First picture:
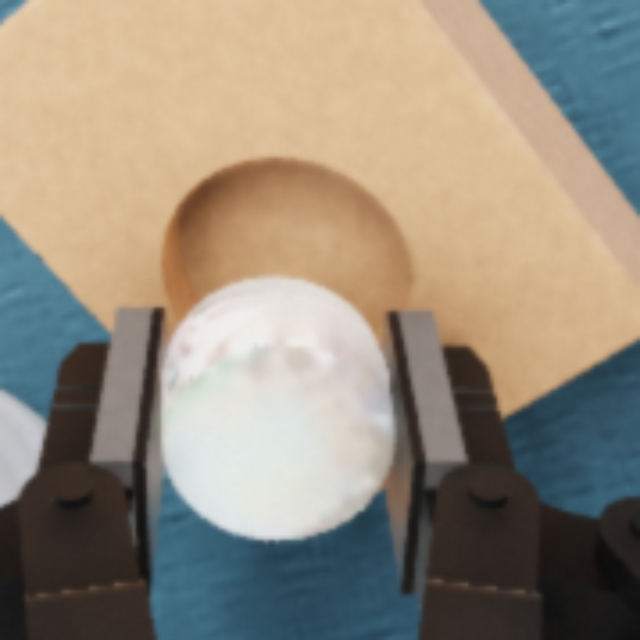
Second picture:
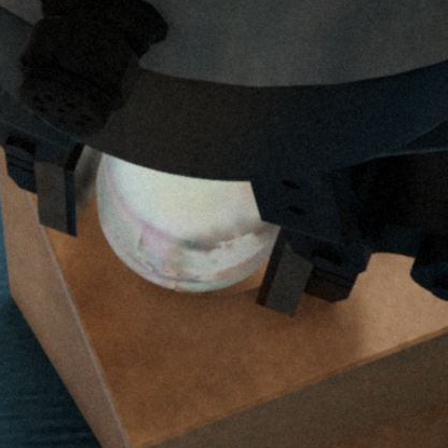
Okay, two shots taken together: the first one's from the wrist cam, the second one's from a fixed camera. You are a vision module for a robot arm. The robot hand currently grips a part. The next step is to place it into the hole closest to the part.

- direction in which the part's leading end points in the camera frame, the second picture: [-0.04, 0.39, 0.92]
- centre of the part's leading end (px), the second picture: (190, 204)
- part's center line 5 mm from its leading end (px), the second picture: (193, 192)
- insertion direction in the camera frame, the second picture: [0.15, 0.40, 0.90]
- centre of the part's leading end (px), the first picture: (274, 375)
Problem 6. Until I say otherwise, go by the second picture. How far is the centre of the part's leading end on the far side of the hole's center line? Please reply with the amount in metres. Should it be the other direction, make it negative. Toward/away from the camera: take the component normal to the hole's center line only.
-0.0080
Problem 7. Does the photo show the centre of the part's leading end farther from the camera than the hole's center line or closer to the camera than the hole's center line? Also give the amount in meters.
closer, 0.0080 m
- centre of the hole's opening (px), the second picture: (212, 194)
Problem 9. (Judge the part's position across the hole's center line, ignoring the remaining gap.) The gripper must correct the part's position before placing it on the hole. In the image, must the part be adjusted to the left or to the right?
To the right
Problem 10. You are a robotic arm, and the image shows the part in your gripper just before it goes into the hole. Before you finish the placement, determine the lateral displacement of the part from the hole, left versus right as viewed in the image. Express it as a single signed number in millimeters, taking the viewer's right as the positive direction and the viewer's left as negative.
-4.0 mm
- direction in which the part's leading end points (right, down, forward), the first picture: [-0.08, -0.43, 0.90]
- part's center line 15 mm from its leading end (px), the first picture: (277, 428)
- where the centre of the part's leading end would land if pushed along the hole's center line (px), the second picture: (197, 239)
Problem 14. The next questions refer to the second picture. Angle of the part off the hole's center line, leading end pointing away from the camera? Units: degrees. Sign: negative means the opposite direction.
3
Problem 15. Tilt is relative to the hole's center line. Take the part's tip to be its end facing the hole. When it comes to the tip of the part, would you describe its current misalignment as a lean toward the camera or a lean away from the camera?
Away
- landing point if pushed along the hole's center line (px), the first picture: (288, 329)
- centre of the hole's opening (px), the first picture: (286, 277)
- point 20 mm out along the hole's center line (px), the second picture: (202, 141)
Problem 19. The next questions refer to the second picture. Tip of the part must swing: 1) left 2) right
2
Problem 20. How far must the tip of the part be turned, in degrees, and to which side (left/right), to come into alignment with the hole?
11 degrees, right
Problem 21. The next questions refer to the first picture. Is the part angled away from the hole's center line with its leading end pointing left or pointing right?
left
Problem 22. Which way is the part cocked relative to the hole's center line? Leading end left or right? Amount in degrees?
left, 10°
